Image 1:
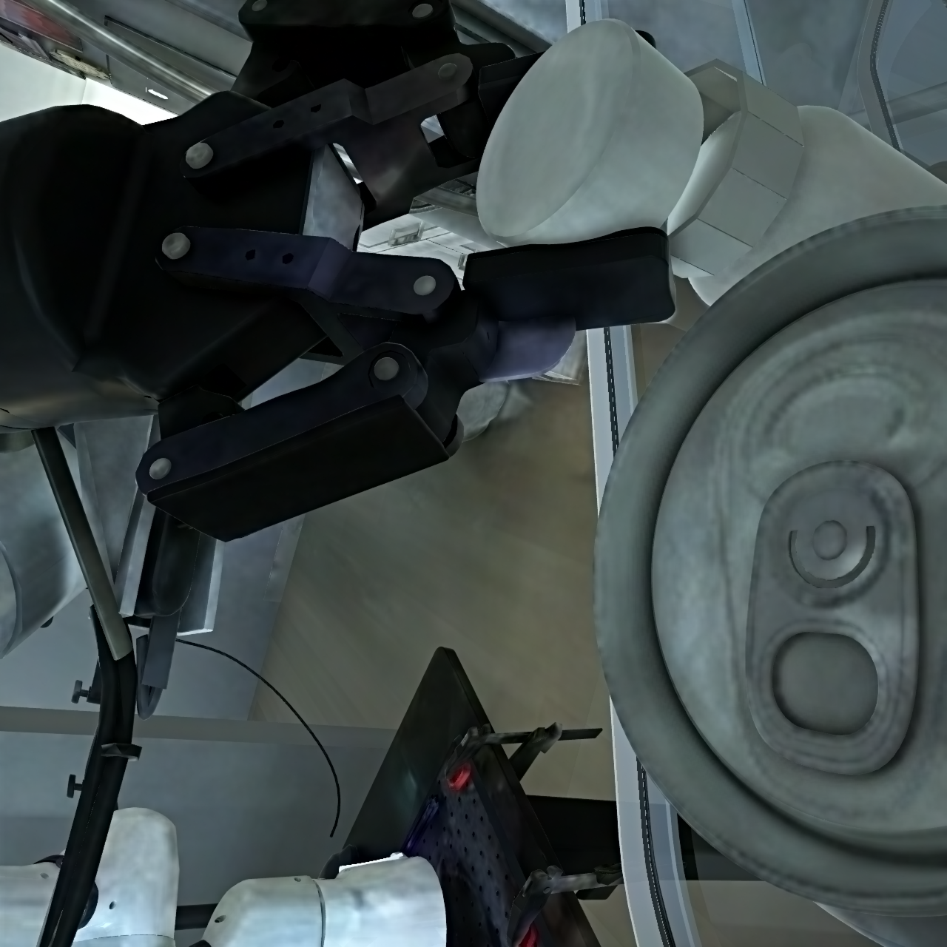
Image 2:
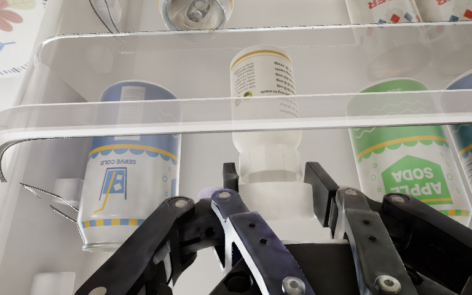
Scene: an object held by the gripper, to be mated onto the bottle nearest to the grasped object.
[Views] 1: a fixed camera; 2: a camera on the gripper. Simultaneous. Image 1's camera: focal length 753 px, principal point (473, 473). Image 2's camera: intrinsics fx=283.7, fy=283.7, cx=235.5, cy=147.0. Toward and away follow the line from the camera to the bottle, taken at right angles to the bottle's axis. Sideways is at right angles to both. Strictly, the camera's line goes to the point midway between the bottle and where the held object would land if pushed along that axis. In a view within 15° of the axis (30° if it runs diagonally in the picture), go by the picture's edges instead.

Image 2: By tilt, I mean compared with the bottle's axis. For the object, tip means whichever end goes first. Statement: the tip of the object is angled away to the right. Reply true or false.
true
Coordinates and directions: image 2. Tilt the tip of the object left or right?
Left
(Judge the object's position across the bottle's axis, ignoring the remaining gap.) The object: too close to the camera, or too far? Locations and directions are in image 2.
Too close
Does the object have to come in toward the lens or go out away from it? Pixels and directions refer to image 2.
out
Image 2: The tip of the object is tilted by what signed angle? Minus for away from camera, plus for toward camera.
+8.1°
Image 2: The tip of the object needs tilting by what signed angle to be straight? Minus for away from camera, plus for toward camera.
-8.1°
